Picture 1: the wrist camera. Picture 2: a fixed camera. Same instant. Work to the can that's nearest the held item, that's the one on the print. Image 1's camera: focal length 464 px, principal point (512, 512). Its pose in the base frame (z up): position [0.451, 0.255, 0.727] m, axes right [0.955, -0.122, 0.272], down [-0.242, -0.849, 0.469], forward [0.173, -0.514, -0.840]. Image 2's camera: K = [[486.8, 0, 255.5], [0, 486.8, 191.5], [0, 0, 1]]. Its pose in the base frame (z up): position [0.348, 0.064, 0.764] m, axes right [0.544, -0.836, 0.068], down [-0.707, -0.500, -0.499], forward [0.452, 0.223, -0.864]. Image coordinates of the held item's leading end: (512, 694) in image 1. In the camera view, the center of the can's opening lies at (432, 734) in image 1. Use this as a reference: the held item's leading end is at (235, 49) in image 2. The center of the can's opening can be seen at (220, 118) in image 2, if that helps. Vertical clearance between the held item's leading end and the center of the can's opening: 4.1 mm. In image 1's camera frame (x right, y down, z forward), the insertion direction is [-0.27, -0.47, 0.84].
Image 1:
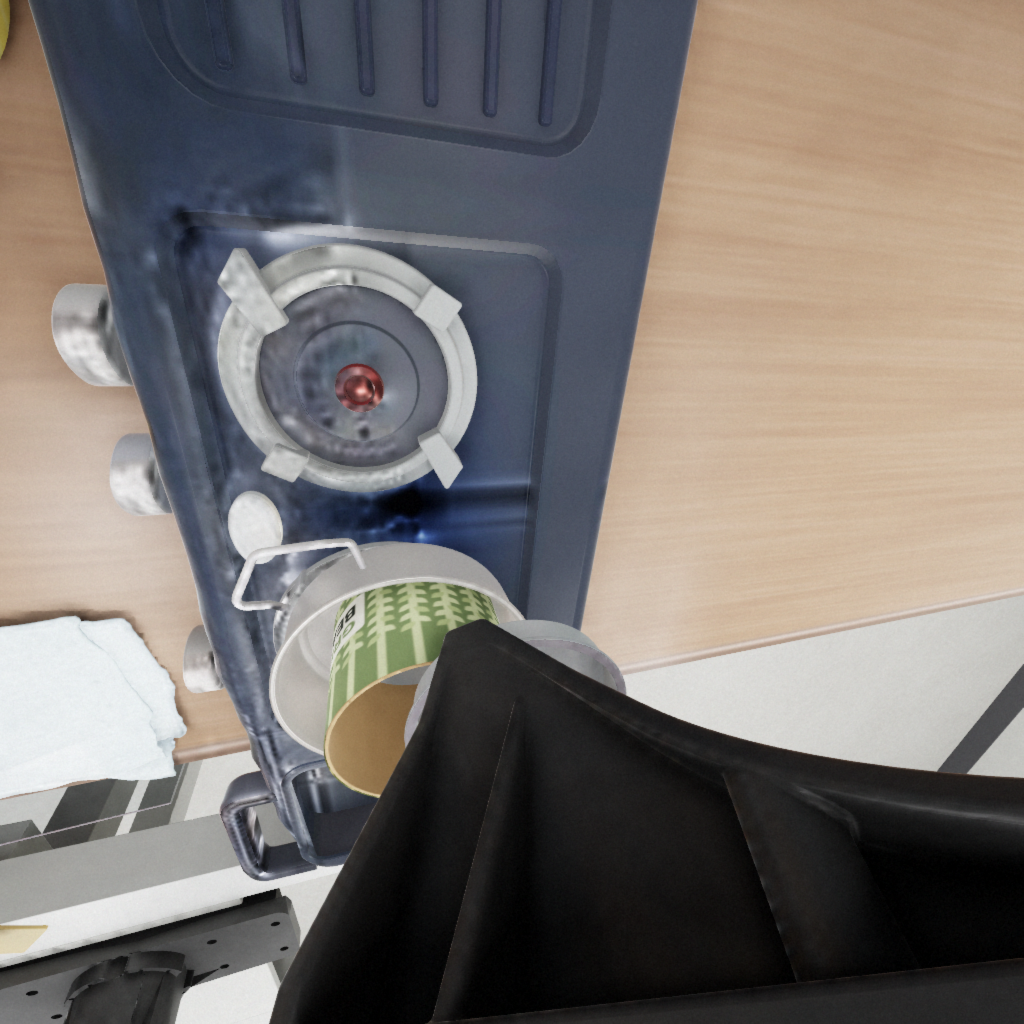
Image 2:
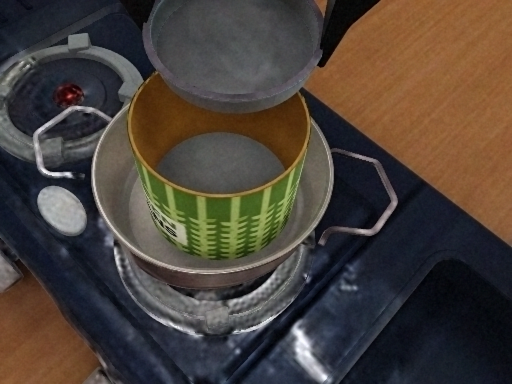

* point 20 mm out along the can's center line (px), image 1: (441, 798)
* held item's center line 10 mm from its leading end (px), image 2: (235, 28)
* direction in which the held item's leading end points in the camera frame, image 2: [-0.03, 0.46, 0.89]
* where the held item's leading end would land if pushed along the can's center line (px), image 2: (235, 57)
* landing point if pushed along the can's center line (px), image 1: (509, 683)
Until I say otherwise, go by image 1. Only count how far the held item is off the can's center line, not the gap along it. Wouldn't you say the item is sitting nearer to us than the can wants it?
Yes
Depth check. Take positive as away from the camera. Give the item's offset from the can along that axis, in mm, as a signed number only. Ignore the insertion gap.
-12.5
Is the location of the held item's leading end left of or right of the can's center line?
right
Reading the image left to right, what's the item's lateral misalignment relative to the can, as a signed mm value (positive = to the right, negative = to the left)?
+26.5 mm
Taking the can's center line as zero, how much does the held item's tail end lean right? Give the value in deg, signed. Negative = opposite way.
-4
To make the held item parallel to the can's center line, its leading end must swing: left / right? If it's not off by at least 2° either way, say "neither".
left
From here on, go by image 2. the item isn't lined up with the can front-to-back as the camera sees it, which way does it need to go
forward, toward the camera
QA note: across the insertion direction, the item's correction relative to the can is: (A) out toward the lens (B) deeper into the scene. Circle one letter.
A
